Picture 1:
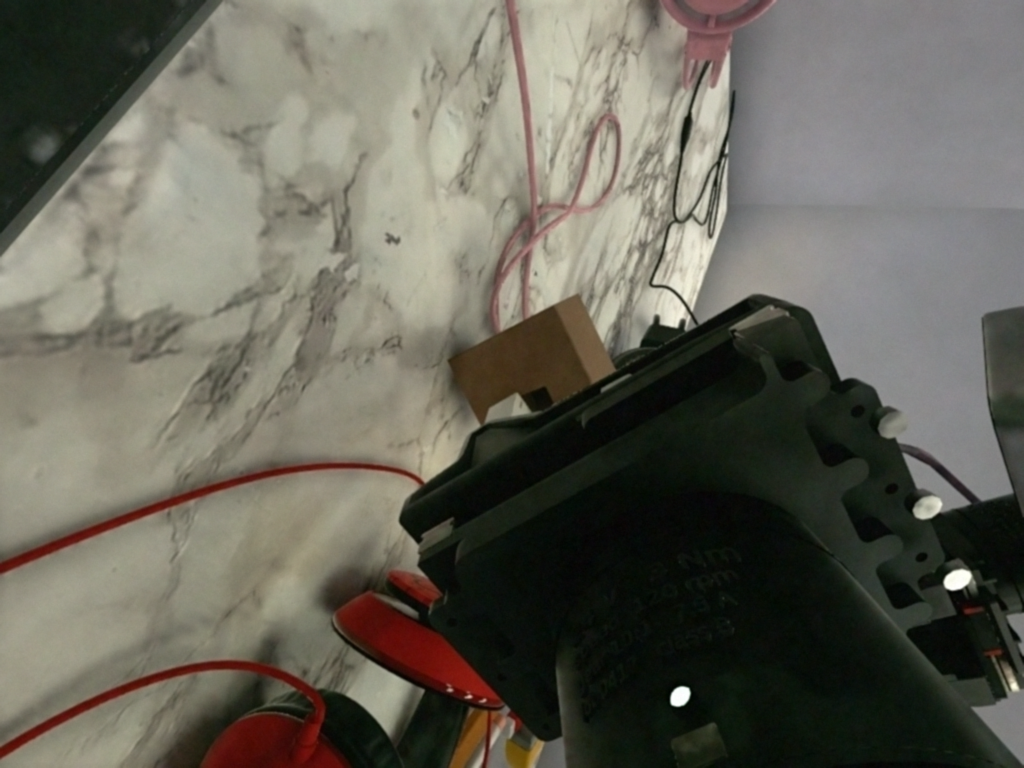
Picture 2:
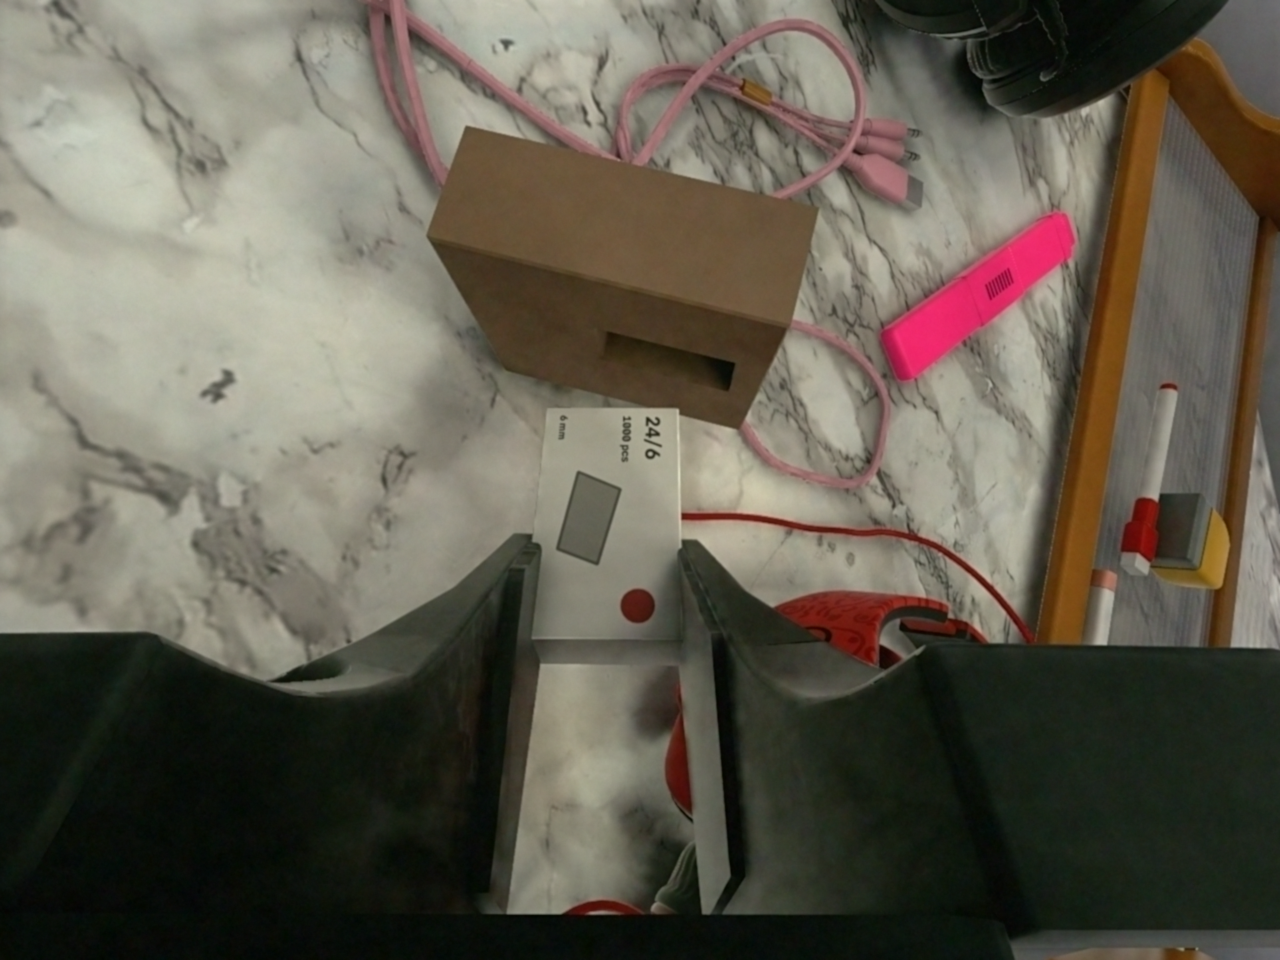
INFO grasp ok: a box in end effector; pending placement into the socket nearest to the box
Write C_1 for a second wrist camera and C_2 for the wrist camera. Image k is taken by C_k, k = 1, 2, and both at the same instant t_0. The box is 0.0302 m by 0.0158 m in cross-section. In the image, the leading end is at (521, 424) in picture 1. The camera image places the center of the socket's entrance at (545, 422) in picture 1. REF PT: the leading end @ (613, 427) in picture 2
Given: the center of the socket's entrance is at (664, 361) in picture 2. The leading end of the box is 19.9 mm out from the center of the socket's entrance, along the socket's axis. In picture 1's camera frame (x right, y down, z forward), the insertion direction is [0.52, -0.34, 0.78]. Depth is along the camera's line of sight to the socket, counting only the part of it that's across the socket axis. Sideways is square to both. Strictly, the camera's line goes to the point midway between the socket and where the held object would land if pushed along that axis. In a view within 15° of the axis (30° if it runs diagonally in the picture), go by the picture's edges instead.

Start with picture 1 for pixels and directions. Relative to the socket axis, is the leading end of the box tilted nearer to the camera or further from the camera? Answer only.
Further
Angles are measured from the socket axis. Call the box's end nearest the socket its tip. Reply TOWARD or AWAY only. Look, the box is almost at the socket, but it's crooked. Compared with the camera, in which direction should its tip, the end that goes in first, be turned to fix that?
TOWARD
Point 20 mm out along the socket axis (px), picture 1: (525, 439)
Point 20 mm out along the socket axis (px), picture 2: (643, 437)
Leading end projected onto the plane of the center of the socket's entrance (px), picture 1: (541, 408)
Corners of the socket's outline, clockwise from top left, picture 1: (515, 397), (545, 386), (576, 448), (544, 456)
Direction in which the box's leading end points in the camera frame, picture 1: [0.11, -0.41, 0.91]
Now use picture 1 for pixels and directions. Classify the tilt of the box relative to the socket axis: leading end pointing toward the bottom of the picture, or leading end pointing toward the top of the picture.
Up
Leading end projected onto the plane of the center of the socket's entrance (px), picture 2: (635, 351)
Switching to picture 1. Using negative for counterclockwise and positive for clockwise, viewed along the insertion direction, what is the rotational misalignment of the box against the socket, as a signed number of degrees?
-2°
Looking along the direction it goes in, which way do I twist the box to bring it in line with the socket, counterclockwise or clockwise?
Twist it 2° clockwise.
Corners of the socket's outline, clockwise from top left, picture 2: (593, 327), (738, 363), (728, 391), (599, 359)
